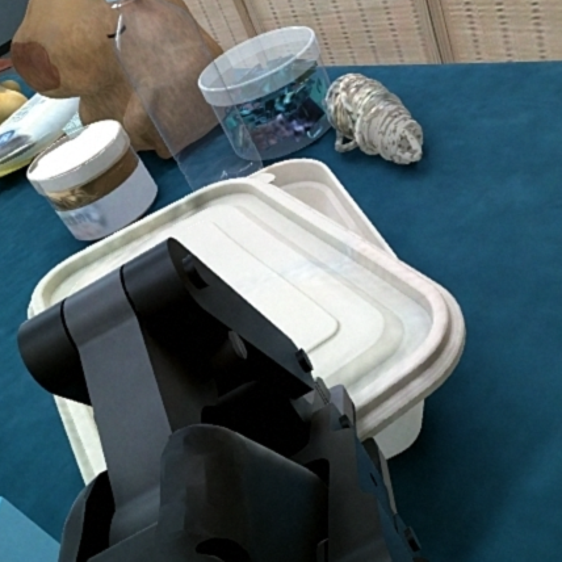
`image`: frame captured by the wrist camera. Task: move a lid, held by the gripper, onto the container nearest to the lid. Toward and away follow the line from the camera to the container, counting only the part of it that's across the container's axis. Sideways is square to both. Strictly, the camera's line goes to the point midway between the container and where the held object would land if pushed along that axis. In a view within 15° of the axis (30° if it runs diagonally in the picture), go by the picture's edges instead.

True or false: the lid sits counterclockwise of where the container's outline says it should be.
True.
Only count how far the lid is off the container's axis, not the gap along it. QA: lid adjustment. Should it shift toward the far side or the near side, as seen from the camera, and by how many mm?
Far side, 27.1 mm
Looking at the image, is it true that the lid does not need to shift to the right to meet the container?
No
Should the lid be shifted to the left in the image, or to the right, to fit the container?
It should be shifted to the right.
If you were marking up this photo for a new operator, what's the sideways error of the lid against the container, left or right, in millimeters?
Left, 12.3 mm
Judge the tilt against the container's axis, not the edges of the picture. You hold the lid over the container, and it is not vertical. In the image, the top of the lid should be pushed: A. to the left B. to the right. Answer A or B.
A
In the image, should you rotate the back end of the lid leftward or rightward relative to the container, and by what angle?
Leftward, 6.4°
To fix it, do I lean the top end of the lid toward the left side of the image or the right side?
Left side
